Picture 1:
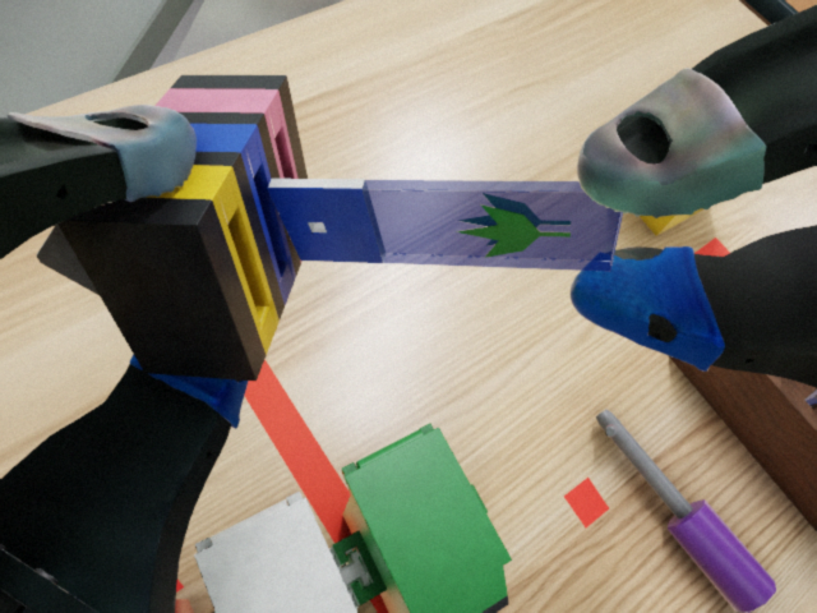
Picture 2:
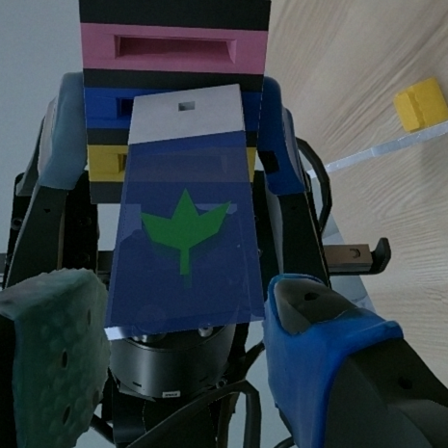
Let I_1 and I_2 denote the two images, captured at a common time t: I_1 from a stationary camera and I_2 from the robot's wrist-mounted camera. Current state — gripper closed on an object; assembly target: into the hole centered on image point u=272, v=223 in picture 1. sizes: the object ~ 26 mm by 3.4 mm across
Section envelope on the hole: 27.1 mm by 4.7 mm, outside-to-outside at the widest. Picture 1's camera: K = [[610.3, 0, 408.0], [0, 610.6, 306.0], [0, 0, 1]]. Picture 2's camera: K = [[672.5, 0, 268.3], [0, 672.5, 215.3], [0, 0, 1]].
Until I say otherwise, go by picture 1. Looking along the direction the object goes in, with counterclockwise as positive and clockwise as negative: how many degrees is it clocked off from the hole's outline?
11°
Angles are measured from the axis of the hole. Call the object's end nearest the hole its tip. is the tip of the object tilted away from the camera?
yes
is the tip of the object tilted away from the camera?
yes
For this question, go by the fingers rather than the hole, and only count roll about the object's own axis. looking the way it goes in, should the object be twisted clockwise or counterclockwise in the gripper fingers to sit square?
clockwise
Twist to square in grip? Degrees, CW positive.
+6°
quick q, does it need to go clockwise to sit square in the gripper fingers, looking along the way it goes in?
yes
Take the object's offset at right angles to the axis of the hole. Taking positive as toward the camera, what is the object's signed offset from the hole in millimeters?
-5.6 mm
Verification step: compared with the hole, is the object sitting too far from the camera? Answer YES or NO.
YES
